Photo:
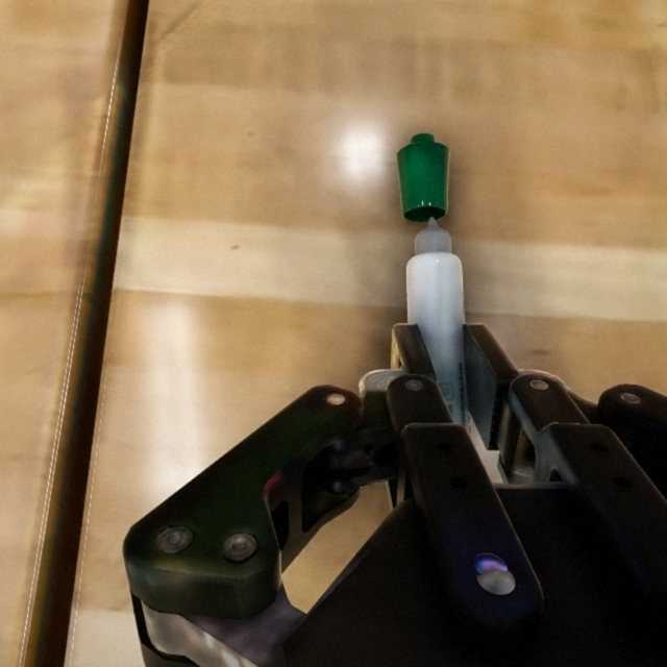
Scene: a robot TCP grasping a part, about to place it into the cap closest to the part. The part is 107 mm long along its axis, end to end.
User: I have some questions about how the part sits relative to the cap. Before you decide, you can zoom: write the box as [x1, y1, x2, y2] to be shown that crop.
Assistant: [340, 180, 520, 360]
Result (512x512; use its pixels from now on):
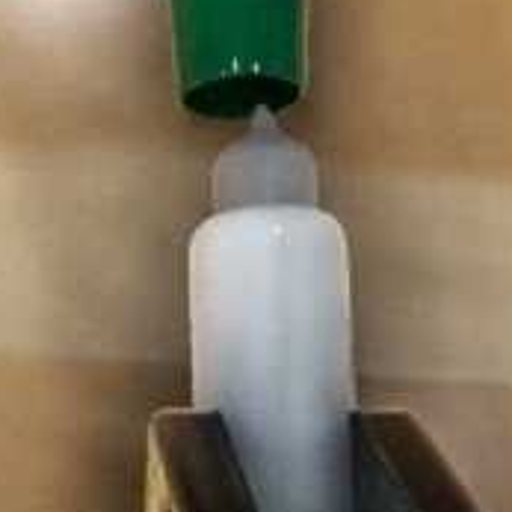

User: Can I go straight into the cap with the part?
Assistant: Not yet. Tilt the part's tail end 4 degrees away from the camera, pivoting on its leading end. Move the part 2.3 mm left and 3.3 mm away from the camera. Then push it straight in.

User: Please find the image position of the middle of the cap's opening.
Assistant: (241, 97)

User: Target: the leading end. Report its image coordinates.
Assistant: (260, 106)

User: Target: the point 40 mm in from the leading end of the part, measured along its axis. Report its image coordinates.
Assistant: (275, 442)

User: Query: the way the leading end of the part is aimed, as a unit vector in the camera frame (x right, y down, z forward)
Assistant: [0.00, -0.97, 0.22]

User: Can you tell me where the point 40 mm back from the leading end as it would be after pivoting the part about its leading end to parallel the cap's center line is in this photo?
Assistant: (271, 447)

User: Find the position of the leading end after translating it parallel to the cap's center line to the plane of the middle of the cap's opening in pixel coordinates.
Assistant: (260, 85)

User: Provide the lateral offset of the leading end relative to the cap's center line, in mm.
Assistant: 4.0 mm
